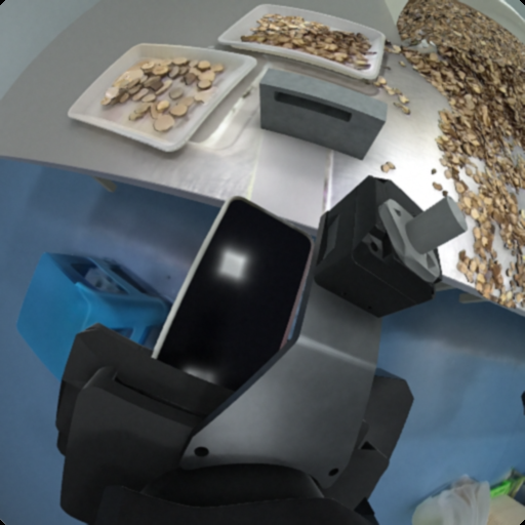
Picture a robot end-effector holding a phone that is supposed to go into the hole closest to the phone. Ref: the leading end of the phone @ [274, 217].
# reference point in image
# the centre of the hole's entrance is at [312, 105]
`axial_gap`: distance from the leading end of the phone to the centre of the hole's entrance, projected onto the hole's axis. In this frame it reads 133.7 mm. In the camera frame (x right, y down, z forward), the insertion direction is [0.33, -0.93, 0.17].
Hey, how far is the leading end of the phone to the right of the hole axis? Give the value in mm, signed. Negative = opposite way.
2.4
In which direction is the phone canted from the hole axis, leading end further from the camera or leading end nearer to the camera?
further
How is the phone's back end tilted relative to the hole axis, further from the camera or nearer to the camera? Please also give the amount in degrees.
nearer, 15 deg
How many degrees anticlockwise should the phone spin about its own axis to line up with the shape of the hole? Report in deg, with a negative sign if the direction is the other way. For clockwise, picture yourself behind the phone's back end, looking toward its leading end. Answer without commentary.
19
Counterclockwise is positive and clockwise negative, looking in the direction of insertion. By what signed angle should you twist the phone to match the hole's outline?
+19°
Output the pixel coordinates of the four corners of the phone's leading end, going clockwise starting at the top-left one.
[238, 193], [312, 234], [305, 239], [234, 200]
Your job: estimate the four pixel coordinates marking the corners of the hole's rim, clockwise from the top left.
[274, 90], [352, 113], [349, 122], [273, 100]
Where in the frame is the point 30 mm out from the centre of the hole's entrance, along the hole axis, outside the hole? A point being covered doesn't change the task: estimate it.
[305, 124]
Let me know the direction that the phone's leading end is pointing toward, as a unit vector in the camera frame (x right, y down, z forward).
[0.33, -0.85, 0.41]
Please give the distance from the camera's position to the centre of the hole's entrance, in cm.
27.9 cm
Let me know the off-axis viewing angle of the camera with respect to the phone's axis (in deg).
55 deg
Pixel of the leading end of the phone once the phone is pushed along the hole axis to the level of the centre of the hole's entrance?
[314, 106]
